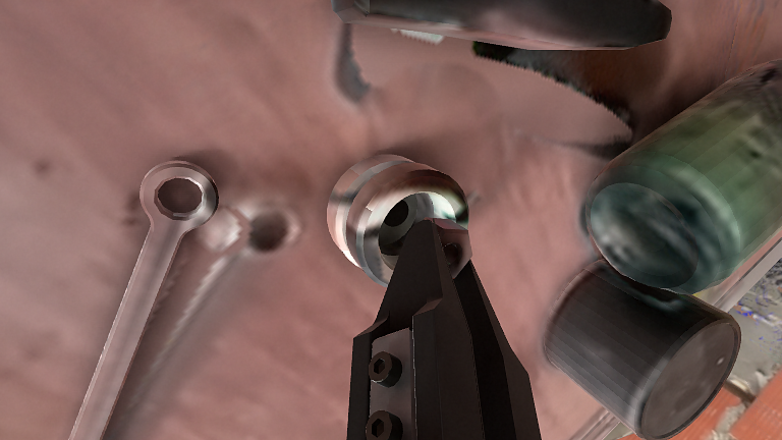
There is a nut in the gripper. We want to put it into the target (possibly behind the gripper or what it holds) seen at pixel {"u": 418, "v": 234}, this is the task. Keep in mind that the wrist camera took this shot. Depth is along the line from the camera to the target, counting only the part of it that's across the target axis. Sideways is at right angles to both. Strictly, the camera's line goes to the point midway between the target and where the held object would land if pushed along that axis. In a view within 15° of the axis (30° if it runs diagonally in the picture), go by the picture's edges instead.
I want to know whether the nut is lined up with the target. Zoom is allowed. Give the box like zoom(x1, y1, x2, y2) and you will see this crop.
zoom(320, 150, 470, 300)
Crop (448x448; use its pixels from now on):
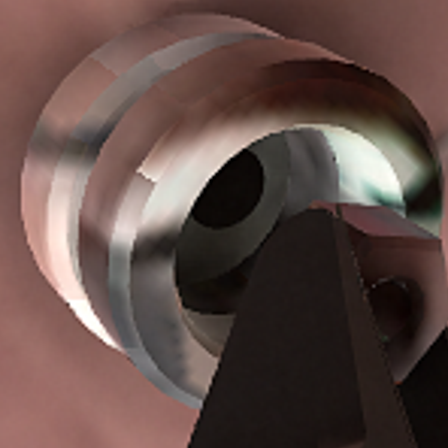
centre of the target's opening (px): (293, 250)
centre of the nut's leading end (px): (327, 271)
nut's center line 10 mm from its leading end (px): (388, 315)
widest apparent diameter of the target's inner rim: 258 px
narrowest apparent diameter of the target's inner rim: 203 px
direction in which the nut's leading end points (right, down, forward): [-0.45, -0.34, 0.83]
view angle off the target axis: 38.1 degrees
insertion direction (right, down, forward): [-0.44, -0.35, 0.83]
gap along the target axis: 8 mm
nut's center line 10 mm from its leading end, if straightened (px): (387, 317)
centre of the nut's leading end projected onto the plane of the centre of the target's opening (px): (283, 238)
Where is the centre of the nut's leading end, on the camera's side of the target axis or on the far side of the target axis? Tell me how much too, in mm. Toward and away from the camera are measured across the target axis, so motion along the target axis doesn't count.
camera's side, 2 mm
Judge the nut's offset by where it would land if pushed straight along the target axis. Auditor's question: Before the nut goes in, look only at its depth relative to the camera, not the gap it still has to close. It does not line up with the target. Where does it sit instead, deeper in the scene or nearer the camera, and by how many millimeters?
Nearer the camera, 2 mm
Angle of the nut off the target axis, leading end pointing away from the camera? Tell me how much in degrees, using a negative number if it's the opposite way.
-0.3
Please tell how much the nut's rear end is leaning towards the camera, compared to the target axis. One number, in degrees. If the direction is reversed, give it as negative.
-0.3
